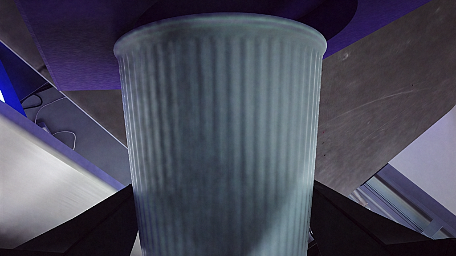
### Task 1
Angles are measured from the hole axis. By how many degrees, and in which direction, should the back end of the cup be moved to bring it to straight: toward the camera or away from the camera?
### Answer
3.4°, toward the camera
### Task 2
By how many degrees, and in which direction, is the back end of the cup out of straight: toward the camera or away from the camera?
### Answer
3.4°, away from the camera
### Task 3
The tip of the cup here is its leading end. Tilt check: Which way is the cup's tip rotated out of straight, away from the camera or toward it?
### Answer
The tip is rotated 3.4° toward the camera.
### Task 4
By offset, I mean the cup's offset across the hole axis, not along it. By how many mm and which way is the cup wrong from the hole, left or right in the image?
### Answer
10.0 mm left
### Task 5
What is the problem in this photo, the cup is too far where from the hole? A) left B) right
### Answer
A
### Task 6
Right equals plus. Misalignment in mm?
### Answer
-10.0 mm
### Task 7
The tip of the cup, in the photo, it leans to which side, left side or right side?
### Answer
right
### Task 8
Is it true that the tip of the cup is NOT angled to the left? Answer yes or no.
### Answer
yes
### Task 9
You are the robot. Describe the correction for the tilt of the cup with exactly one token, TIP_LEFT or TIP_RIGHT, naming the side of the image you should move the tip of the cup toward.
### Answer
TIP_LEFT
